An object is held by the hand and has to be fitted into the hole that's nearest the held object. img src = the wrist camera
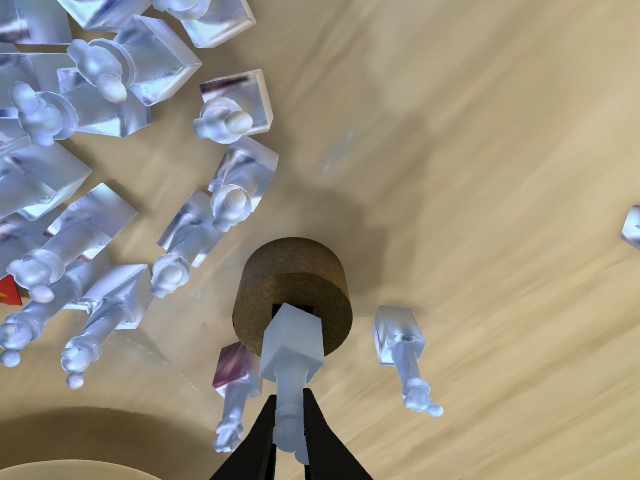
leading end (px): [292, 324]
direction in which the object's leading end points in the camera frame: [-0.05, -0.46, 0.89]
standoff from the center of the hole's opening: 0 mm
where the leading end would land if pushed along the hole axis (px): [292, 324]

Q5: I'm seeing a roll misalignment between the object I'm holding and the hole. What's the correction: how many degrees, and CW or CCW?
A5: 25° CCW

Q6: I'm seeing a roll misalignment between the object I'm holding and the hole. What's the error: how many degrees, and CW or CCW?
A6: 25° CW

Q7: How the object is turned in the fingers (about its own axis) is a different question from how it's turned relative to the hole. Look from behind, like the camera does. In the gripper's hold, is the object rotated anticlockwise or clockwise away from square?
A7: It's rotated clockwise by 30 degrees.

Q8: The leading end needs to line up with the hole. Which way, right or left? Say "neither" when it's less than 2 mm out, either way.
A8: neither

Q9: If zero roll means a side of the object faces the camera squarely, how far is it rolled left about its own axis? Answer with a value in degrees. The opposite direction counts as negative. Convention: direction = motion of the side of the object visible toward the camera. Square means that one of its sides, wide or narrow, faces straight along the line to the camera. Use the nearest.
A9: -28

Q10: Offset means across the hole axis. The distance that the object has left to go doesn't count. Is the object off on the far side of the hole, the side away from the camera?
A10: Yes

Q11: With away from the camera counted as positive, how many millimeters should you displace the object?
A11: -2 mm

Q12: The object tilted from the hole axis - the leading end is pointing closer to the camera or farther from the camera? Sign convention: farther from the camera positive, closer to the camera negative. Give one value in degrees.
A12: +1
